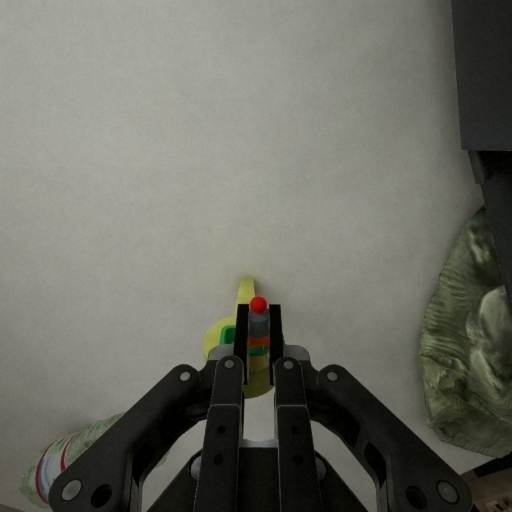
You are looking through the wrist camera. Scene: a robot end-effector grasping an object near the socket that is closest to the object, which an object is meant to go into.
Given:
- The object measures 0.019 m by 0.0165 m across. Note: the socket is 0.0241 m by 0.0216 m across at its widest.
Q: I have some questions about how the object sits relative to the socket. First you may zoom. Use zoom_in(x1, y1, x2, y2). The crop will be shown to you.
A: zoom_in(190, 260, 320, 390)
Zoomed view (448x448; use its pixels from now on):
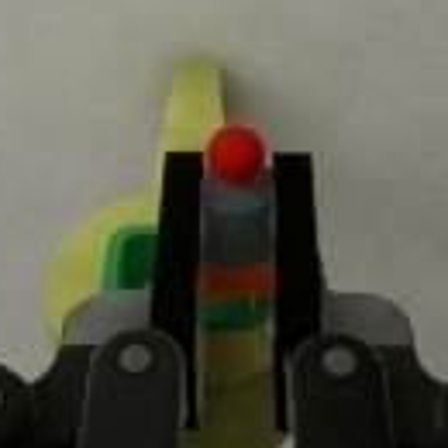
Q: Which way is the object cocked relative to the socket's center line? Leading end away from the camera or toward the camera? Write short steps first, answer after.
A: Leading end at [236, 268]
30 mm back along its center line: [234, 134]
If it were straight, that would be at [237, 126]
The difference has a component of 7.1 px toward the camera
At about 3.67 px/mm, that's 7.1 / 3.67 = 1.9 mm
Its tail end leans asin(1.9 / 30) = 4° that way, so its leading end points away from the camera
So: Away
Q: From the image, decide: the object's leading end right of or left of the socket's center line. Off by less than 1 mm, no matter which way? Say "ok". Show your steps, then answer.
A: Leading end at [236, 268], socket at [185, 274]
Gap along the axis ≈ 2.2 mm
Pushed straight in, it lands at [236, 277]
Its miss has a component of 50.7 px right
Scale that way ≈ 5.68 px/mm
Offset = 50.7 / 5.68 = 8.9 mm
So: Right
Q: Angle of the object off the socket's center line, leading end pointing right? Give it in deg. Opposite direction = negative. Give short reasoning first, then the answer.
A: Leading end at [236, 268]
30 mm back along its center line: [234, 134]
If it were straight, that would be at [237, 126]
The difference has a component of 3.4 px left
At about 6.24 px/mm, that's 3.4 / 6.24 = 0.5 mm
Its tail end leans asin(0.5 / 30) = 1° that way, so its leading end points right
So: +1
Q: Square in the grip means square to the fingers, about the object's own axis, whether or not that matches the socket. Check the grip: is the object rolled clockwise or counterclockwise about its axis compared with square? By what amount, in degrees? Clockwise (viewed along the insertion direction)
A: Counterclockwise, 6°
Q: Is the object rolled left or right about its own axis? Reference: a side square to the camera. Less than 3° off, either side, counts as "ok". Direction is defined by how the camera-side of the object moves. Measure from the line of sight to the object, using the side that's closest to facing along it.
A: Right
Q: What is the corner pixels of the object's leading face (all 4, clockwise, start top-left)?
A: [182, 239], [281, 232], [294, 298], [187, 306]
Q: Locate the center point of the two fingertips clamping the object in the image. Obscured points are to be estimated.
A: [238, 201]
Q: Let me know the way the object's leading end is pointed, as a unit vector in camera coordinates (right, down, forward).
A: [0.01, 0.86, 0.52]
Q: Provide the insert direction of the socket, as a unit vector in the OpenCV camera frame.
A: [0.00, 0.89, 0.46]
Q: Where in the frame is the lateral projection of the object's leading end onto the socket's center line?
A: [185, 265]
